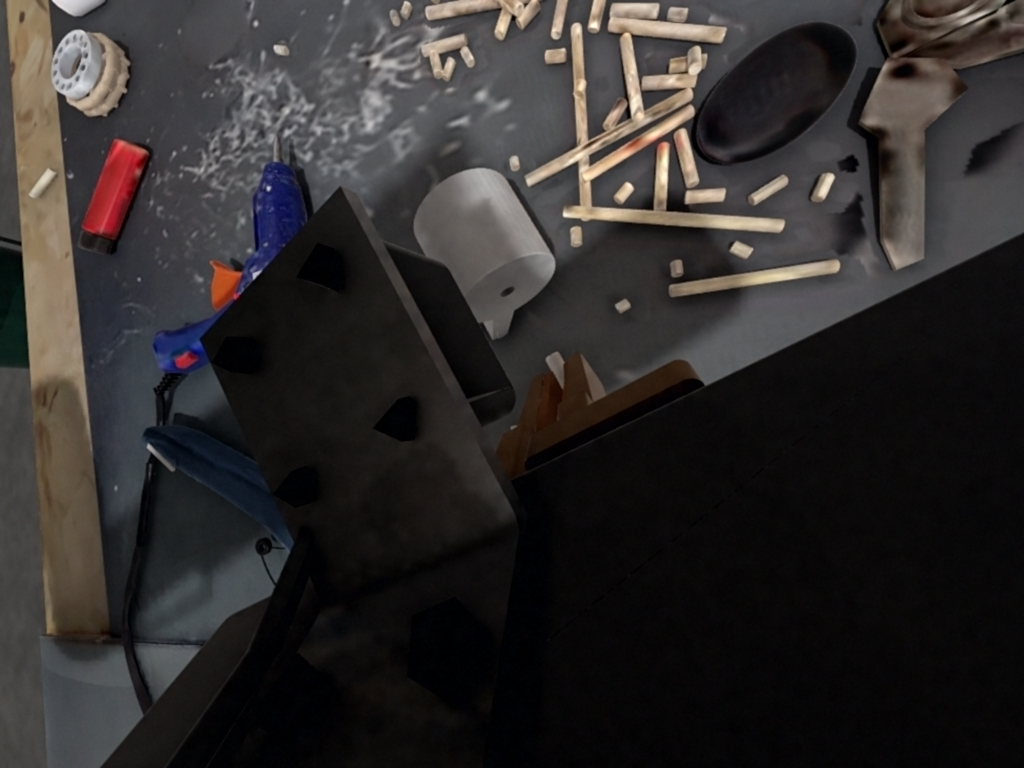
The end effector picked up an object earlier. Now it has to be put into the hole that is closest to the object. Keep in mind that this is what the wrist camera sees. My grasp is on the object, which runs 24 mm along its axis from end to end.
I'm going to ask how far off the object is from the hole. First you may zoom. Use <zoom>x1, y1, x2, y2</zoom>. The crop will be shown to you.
<zoom>430, 210, 610, 390</zoom>
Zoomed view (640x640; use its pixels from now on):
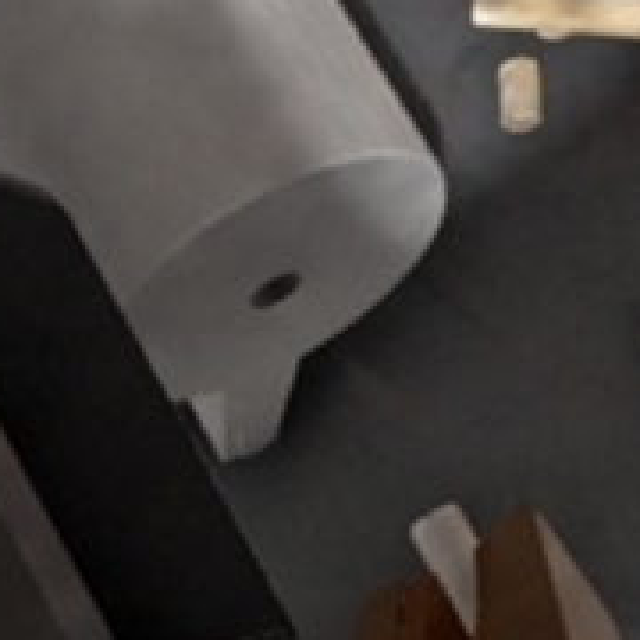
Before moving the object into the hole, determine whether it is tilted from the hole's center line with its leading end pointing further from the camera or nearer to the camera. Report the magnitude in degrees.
1 degree nearer
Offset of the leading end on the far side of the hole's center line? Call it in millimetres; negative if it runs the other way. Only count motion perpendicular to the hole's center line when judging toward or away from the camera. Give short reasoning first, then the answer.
Leading end at [432, 517], hole at [276, 290]
Gap along the axis ≈ 29.1 mm
Pushed straight in, it lands at [282, 256]
Its miss has a component of 25.9 px nearer to the camera
Scale that way ≈ 4.26 px/mm
Offset = 25.9 / 4.26 = 6.1 mm
=> -6.1
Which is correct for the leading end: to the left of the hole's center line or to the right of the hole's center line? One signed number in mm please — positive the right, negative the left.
2.2
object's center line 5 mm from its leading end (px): [459, 565]
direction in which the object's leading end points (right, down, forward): [-0.45, -0.88, 0.16]
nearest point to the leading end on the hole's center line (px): [418, 540]
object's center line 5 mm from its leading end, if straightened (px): [460, 564]
